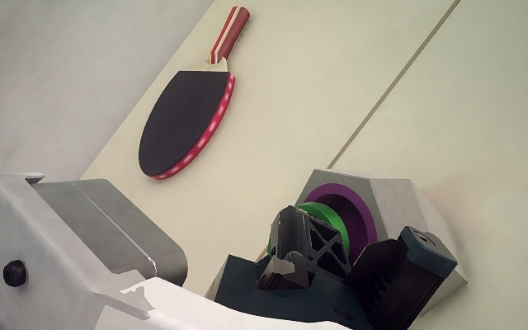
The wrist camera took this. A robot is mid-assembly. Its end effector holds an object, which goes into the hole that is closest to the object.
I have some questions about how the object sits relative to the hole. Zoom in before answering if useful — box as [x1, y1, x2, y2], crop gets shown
[270, 170, 430, 330]
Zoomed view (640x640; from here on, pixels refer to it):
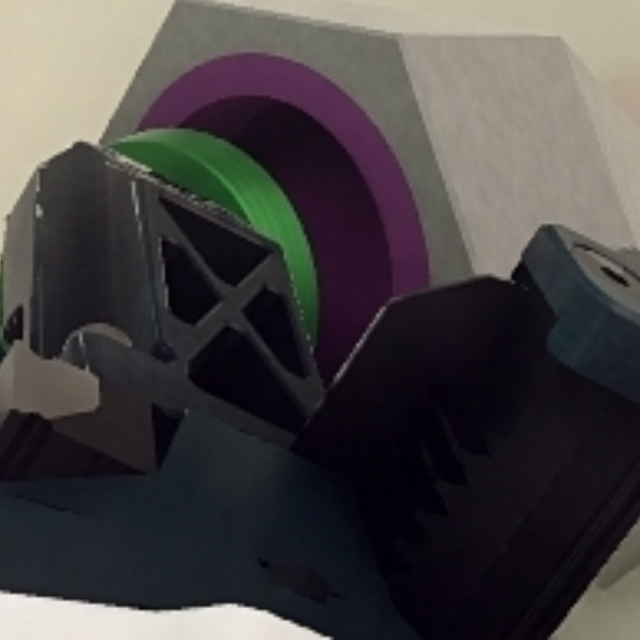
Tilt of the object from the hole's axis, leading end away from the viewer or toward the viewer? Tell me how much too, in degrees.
away, 12 deg
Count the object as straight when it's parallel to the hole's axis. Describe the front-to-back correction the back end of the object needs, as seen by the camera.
Leaning away from the camera
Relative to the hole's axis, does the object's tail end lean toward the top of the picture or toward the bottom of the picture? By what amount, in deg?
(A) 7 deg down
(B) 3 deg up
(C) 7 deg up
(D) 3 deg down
B
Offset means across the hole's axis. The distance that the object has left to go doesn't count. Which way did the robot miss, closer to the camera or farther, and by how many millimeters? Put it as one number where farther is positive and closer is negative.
+5.2 mm
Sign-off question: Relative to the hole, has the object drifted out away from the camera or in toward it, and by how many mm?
Out away from the camera, 5.2 mm
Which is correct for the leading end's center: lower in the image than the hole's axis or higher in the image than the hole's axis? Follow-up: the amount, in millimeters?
lower, 2.4 mm
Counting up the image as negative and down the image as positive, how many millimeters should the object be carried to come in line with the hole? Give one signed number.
-2.4 mm
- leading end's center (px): (171, 297)
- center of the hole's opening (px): (252, 267)
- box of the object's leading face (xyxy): [41, 128, 321, 473]
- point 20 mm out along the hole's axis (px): (134, 282)
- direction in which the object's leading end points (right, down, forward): [0.67, 0.12, 0.74]
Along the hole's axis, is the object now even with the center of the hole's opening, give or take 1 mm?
no
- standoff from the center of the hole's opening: 9.7 mm
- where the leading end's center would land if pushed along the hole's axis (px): (226, 290)
